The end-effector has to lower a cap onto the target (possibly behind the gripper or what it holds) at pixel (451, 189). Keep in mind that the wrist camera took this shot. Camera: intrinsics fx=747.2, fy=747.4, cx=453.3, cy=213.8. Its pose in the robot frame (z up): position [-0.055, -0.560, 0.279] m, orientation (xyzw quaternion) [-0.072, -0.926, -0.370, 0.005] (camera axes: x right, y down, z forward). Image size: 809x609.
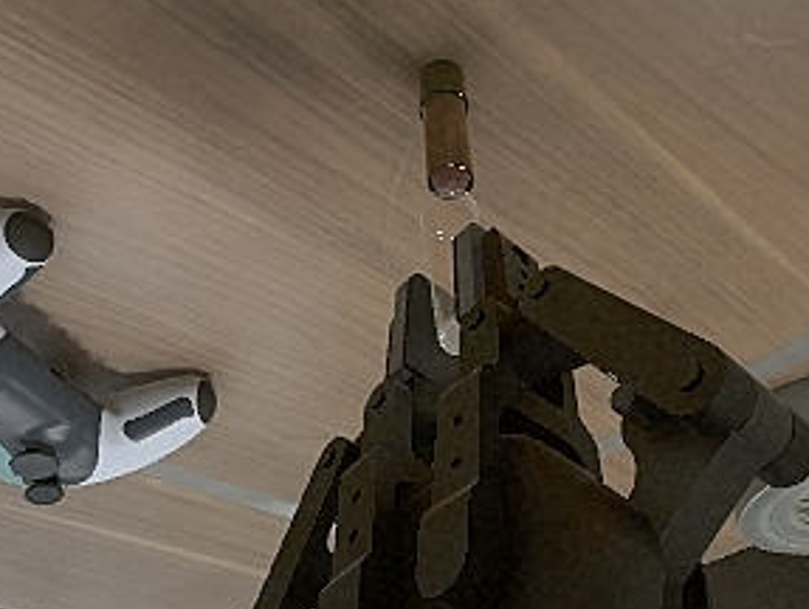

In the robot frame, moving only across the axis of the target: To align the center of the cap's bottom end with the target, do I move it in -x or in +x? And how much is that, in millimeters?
-x, 2 mm
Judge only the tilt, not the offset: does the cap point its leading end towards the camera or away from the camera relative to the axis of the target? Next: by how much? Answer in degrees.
away, 5°
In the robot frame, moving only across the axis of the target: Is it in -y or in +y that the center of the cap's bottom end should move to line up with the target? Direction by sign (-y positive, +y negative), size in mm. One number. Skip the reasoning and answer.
6
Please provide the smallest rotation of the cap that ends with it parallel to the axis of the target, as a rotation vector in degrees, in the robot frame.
[-5, 4, 0]
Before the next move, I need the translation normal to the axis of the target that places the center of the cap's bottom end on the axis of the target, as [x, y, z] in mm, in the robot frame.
[-1.9, -5.7, 0.0]
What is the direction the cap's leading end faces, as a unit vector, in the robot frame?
[0.07, 0.08, -0.99]
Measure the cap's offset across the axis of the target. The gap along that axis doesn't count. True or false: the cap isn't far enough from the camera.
False
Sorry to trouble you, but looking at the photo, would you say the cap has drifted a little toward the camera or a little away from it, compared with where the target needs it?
away
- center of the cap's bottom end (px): (448, 211)
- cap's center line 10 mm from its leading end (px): (451, 231)
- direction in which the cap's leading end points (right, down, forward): [-0.12, -0.61, 0.78]
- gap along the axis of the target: 4 mm
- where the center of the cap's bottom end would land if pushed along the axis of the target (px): (447, 203)
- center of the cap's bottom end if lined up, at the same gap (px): (451, 197)
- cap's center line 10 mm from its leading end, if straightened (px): (450, 234)
